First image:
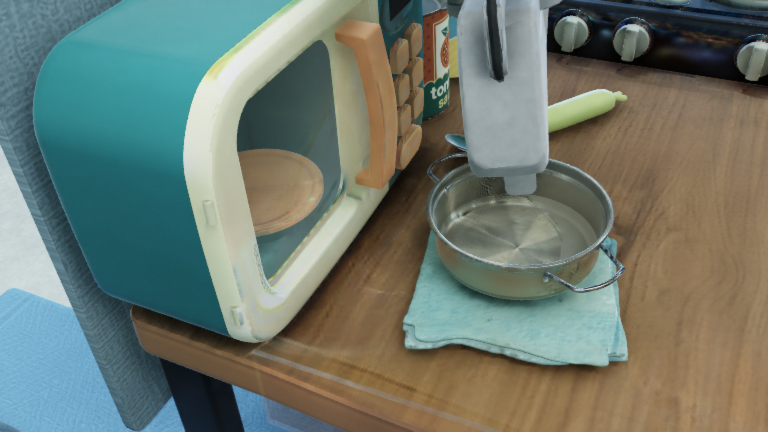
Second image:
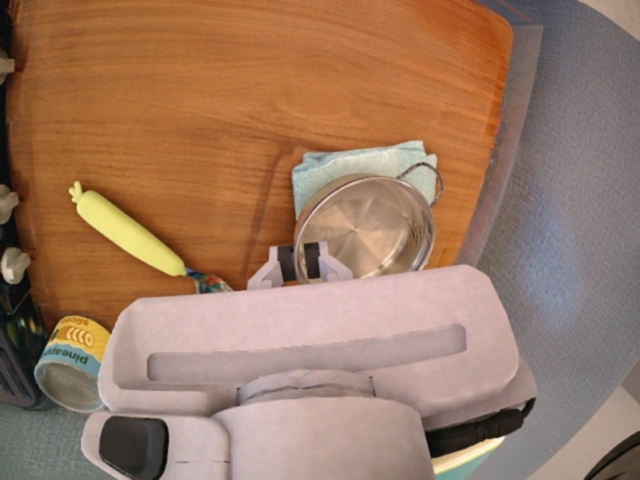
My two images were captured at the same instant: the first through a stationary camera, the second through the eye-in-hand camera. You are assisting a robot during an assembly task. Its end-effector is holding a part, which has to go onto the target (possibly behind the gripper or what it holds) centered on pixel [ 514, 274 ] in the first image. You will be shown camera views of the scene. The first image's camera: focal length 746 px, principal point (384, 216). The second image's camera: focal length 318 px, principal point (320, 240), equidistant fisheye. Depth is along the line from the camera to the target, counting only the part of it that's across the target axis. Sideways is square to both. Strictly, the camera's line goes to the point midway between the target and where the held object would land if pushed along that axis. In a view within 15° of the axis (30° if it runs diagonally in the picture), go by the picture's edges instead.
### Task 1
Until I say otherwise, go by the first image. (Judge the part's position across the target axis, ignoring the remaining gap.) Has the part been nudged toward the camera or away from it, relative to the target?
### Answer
Away from it
